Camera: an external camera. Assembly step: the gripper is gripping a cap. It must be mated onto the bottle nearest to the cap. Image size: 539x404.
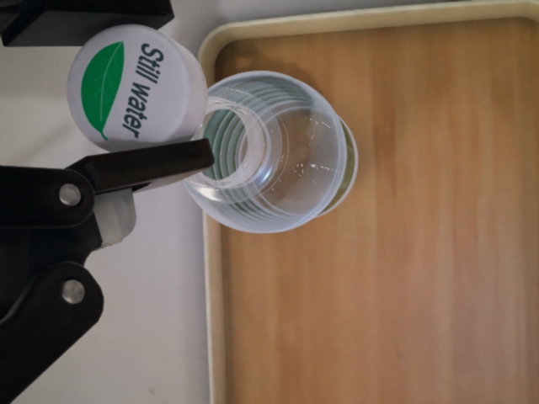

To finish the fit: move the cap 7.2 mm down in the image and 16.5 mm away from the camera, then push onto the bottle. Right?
Not yet. That move goes the wrong way. Tilt the cap's tail end 2.6° away from the camera, pivoting on its leading end. Shift the cap 7.2 mm down in the image and 16.5 mm towards the camera. Then slide it straight on.
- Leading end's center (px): [147, 97]
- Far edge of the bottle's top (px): [166, 130]
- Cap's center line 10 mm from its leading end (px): [134, 92]
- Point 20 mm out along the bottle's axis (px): [185, 137]
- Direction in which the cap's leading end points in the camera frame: [0.15, -0.03, 0.99]
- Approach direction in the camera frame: [0.19, -0.03, 0.98]
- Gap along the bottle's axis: 9.3 mm
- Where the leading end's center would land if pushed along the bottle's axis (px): [160, 101]
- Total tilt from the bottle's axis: 2.8°
